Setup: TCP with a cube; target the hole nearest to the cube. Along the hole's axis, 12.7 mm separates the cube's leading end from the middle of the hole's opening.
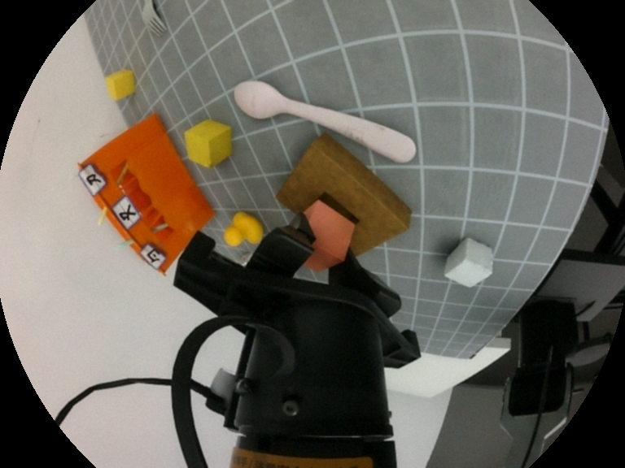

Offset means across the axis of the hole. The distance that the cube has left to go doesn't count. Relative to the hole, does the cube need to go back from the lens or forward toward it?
Back from the lens, 5.6 mm.
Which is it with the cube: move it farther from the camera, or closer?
Move it farther from the camera, 5.6 mm.
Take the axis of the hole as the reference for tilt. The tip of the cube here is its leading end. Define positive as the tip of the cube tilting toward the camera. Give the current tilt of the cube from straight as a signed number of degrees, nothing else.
3
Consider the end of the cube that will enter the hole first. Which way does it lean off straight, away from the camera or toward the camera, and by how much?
Toward the camera, 3°
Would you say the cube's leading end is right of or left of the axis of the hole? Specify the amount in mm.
Left, 2.5 mm
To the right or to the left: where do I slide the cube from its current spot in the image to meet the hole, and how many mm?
To the right, 2.5 mm
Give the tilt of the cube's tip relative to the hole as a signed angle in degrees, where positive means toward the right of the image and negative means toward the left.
-9°
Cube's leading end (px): (324, 221)
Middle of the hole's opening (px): (330, 216)
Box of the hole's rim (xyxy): [303, 190, 360, 238]
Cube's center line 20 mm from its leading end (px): (317, 241)
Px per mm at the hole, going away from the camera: 0.8
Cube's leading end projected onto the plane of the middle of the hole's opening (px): (330, 211)
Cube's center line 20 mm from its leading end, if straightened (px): (314, 238)
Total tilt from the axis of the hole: 10°
